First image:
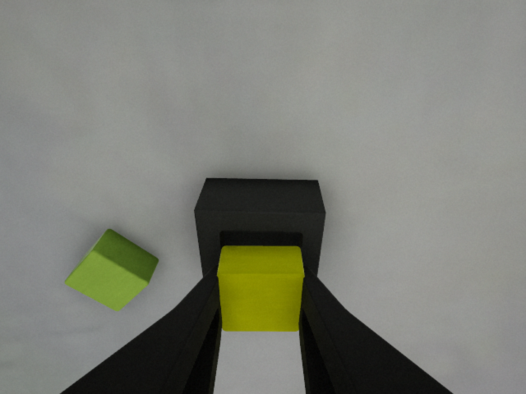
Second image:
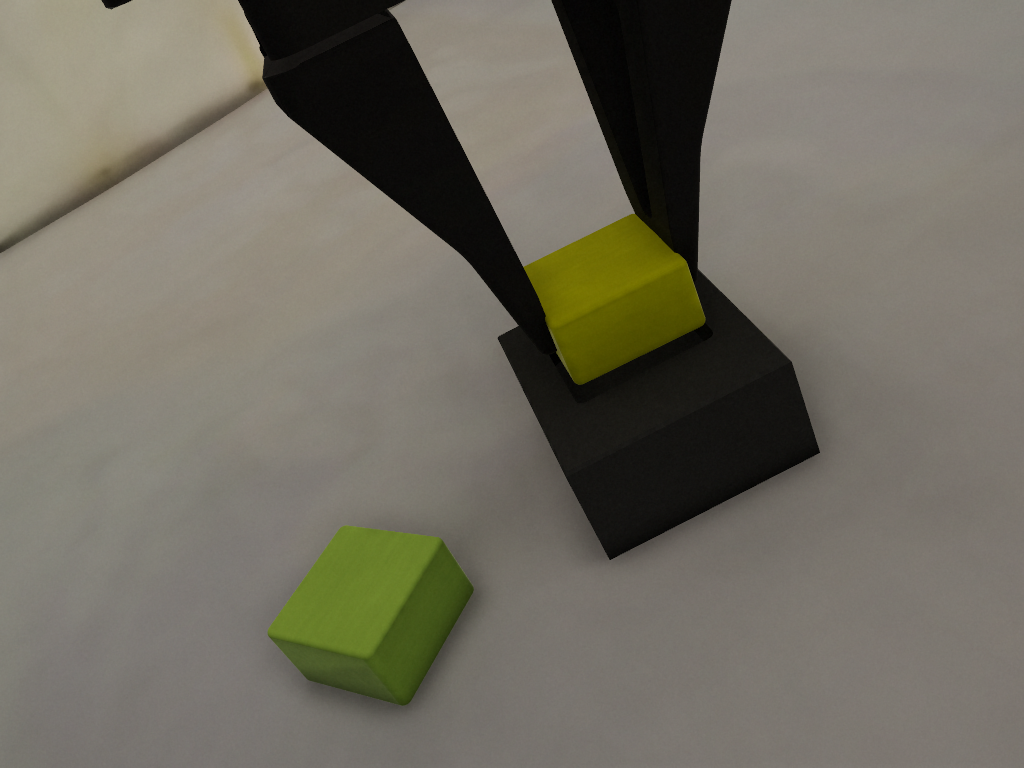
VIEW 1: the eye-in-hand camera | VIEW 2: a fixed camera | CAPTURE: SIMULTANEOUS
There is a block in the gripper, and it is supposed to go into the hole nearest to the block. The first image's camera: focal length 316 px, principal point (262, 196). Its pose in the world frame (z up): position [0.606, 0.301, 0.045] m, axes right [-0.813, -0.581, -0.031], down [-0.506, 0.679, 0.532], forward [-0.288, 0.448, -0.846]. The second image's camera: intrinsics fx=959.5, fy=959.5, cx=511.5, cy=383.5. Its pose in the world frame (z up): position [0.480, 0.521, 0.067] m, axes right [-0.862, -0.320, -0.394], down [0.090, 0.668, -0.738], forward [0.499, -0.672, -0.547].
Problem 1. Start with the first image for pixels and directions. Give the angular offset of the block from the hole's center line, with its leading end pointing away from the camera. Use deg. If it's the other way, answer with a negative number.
+1
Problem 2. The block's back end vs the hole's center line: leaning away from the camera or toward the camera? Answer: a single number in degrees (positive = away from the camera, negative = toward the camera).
-1
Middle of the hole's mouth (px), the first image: (261, 262)
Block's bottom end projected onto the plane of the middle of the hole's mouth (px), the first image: (261, 266)
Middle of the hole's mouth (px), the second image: (621, 335)
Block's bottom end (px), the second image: (619, 325)
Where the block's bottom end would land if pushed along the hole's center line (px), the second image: (625, 339)
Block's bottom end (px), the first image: (261, 273)
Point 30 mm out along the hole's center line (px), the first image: (257, 332)
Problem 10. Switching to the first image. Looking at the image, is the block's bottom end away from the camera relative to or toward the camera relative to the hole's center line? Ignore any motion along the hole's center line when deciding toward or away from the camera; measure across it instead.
Away
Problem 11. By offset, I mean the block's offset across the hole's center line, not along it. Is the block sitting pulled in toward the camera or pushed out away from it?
Pushed out away from the camera, 2 mm.
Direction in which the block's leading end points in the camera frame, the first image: [0.00, -0.51, 0.86]
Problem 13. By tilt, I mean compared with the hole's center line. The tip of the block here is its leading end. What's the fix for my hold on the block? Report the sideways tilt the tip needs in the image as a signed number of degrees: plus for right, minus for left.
2°
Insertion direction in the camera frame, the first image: [0.03, -0.53, 0.85]
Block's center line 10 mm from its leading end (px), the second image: (603, 285)
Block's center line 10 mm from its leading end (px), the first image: (260, 294)
